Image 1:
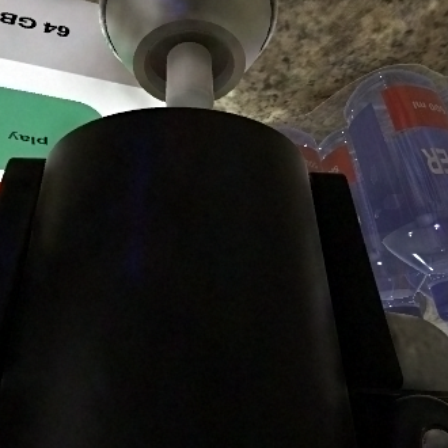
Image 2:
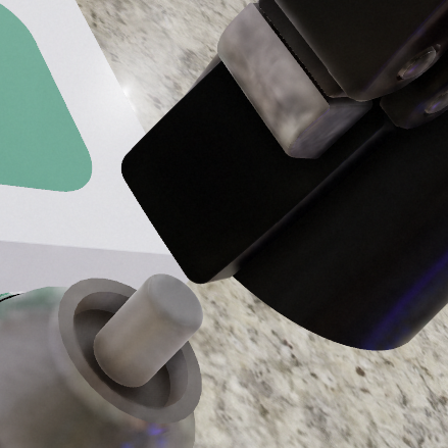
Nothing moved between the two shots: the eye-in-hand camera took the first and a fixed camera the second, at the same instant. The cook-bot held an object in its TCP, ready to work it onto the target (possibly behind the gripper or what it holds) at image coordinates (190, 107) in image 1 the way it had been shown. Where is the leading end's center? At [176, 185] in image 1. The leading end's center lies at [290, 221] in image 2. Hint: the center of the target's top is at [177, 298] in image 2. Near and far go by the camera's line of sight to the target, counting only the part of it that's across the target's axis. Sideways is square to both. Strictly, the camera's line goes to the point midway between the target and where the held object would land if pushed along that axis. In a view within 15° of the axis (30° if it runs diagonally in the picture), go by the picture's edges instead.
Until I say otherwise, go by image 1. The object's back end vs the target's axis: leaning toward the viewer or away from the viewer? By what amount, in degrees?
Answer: away, 3°
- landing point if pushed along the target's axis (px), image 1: [176, 97]
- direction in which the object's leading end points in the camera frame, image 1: [0.00, -0.87, 0.49]
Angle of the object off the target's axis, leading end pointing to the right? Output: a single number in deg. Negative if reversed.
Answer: 0
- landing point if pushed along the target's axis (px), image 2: [202, 312]
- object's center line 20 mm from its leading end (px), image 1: [175, 285]
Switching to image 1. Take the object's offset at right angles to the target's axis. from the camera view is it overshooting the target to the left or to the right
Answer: to the left
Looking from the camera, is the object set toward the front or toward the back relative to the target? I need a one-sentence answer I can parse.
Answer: It is set toward the front.
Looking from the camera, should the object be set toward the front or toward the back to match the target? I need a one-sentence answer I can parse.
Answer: It should be set toward the back.
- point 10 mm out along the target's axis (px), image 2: [212, 261]
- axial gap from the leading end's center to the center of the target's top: 24 mm
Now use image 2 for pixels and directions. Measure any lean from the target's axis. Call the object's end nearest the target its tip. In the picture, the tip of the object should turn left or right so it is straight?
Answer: left
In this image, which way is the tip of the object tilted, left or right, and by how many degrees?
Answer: Right, 3 degrees
